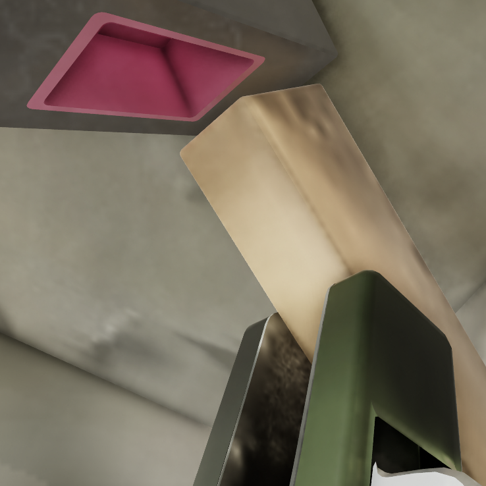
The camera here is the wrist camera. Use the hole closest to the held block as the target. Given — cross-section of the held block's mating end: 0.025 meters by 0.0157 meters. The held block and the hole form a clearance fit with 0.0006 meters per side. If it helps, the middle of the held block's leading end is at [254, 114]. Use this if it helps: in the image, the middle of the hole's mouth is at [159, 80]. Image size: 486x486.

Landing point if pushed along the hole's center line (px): [238, 78]

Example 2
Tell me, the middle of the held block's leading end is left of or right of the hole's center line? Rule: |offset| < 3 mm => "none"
Right

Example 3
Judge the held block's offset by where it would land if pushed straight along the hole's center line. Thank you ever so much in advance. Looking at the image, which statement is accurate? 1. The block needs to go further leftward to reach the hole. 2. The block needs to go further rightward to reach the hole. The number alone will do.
1

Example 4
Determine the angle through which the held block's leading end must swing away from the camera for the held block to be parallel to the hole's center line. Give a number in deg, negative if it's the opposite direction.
10

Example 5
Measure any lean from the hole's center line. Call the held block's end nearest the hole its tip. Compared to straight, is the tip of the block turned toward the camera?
Yes
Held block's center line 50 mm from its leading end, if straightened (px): [386, 399]
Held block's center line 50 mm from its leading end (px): [410, 363]

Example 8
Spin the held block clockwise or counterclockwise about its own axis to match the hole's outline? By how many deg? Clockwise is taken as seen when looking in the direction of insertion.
Clockwise, 1°
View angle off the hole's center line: 60°
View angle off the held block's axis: 78°
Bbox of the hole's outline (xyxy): [41, 20, 256, 118]

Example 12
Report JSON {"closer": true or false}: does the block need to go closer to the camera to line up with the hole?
{"closer": true}

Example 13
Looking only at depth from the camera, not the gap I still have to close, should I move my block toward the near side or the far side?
Toward the near side.

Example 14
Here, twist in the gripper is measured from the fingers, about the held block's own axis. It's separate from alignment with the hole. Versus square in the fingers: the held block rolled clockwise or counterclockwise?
Counterclockwise

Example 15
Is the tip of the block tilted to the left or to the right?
The tip is tilted to the left.

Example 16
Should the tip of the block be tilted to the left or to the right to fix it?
The tip should be tilted to the right.
